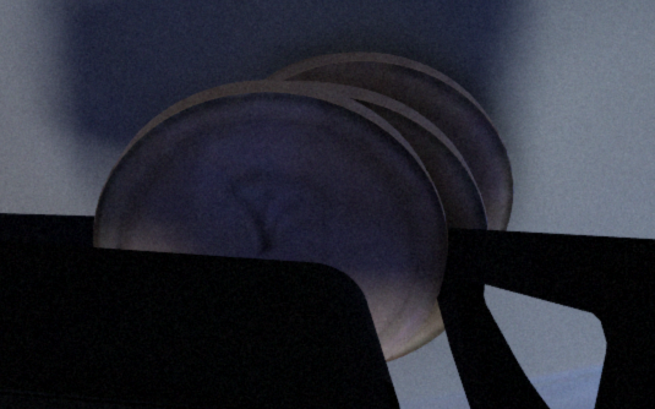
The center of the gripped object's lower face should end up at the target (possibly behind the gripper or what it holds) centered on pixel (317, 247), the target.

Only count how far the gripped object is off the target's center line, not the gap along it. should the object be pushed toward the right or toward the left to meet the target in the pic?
toward the right

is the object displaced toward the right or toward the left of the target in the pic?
toward the left

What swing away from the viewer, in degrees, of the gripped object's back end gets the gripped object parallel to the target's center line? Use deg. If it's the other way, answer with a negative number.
2

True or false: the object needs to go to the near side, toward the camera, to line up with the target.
False

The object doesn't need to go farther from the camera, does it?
Yes, it does.

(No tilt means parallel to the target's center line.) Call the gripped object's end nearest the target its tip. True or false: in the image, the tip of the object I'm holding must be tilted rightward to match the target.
True

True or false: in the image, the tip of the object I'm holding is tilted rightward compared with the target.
False

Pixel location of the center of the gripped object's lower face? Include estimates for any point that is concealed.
[267, 238]

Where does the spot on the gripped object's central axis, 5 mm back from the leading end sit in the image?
[267, 250]

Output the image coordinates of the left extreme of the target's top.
[158, 225]

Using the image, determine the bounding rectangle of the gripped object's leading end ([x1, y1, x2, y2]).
[103, 78, 438, 369]

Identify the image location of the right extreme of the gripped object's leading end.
[436, 254]

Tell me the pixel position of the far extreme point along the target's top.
[300, 370]

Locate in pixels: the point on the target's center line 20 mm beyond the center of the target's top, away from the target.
[314, 301]

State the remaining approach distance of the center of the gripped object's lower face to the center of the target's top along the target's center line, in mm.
4.4 mm

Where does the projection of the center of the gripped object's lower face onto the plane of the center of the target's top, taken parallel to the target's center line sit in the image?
[269, 228]

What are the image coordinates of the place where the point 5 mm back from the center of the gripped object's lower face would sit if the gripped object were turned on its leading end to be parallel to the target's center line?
[265, 251]
